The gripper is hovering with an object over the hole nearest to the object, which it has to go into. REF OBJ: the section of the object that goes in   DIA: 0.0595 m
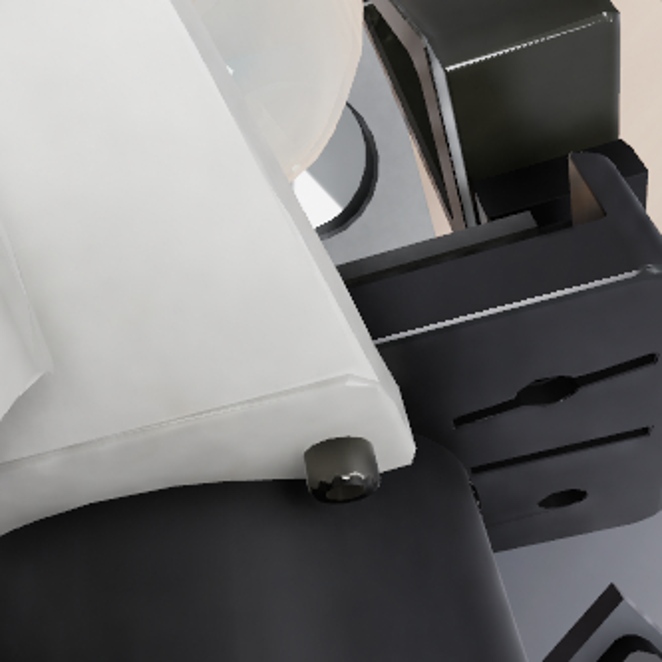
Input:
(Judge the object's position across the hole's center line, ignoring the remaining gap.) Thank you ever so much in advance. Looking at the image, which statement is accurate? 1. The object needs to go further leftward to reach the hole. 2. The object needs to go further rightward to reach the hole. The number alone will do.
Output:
2

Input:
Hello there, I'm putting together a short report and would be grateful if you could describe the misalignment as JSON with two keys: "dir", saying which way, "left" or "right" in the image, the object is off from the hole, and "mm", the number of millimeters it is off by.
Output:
{"dir": "left", "mm": 4.2}

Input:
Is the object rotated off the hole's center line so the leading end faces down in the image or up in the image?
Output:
down

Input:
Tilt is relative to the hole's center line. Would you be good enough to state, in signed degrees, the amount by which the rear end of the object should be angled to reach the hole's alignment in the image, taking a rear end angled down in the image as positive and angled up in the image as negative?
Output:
+9°

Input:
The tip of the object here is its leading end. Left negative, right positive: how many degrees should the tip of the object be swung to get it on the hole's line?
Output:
-6°

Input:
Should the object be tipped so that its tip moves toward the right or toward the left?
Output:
Its tip should move toward the left.

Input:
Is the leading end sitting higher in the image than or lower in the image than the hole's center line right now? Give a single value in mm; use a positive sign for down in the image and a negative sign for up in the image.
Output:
-3.4
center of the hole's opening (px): [299, 163]
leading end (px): [287, 154]
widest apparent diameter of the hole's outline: 159 px
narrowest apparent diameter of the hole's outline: 156 px
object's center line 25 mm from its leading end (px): [276, 141]
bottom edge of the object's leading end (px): [286, 232]
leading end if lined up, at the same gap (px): [298, 163]
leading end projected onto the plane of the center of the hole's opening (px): [288, 154]
